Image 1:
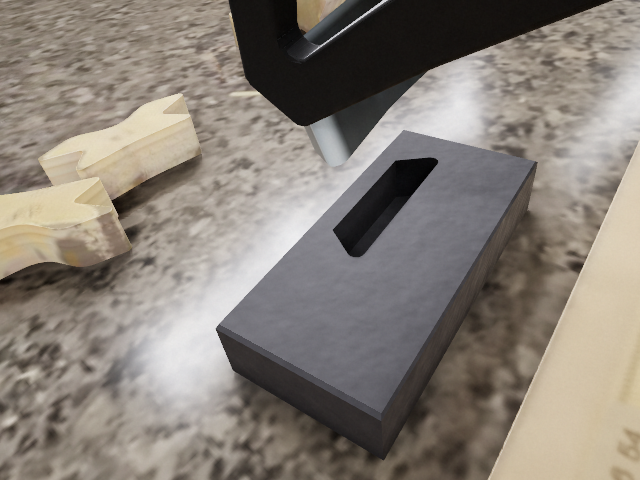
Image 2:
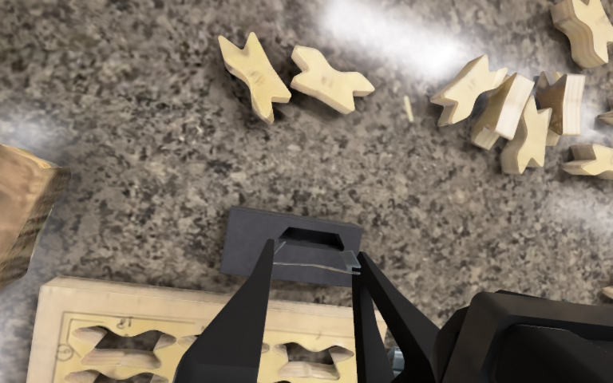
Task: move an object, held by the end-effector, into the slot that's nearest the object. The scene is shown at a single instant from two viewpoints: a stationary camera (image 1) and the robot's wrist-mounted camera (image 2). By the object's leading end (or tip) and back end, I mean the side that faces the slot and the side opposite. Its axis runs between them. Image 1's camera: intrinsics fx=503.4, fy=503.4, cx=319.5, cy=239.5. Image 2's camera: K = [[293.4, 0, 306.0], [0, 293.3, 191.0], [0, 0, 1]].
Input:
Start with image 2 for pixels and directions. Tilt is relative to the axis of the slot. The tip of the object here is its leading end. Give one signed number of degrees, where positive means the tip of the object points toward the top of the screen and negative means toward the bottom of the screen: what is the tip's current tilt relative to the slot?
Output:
-18
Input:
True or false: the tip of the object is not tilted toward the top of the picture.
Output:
True
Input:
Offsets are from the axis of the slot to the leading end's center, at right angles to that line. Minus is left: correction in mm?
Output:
8.6 mm
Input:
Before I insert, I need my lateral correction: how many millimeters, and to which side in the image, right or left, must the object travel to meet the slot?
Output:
8.6 mm, right
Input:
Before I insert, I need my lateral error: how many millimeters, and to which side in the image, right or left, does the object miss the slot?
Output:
8.6 mm, left
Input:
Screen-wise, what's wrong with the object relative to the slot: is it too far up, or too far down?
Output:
It's too far down on the screen.
